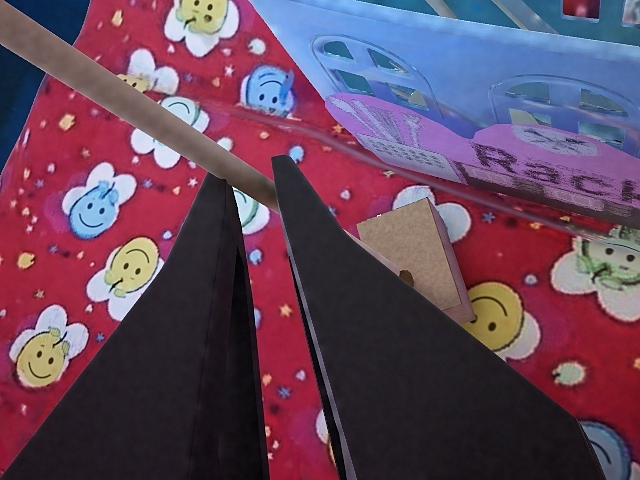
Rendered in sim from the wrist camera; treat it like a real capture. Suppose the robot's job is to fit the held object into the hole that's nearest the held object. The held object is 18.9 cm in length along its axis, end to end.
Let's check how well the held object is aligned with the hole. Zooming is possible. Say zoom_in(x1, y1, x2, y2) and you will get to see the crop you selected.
zoom_in(350, 220, 450, 320)
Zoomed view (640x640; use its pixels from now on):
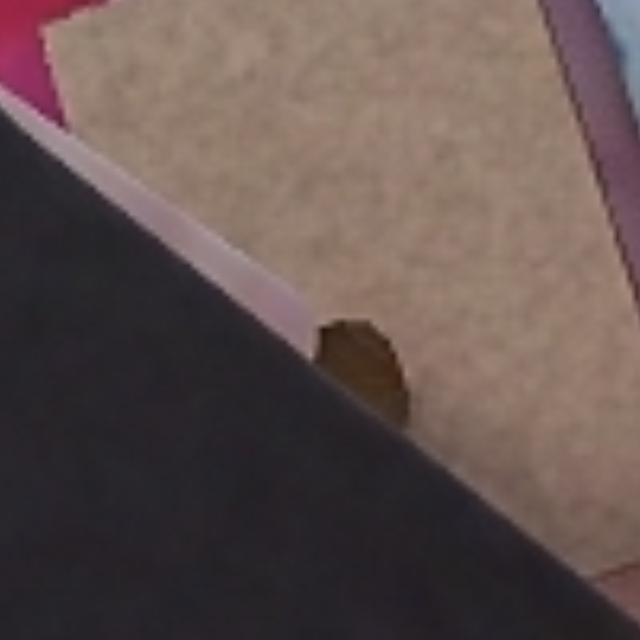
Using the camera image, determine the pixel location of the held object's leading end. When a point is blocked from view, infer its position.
(271, 337)
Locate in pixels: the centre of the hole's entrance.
(333, 397)
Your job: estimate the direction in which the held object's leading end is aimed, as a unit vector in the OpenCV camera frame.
[0.35, 0.21, 0.91]
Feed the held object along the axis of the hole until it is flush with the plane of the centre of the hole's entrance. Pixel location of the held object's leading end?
(394, 444)
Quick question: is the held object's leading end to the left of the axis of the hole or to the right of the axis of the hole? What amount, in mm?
right, 3.3 mm
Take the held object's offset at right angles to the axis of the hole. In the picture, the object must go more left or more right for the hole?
More left
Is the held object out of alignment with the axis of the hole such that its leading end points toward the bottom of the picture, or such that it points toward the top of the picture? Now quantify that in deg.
Hard to tell from this view: probably between 25° up and 25° down. A closer look or another angle would help.
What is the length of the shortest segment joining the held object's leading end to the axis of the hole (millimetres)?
4.4 mm
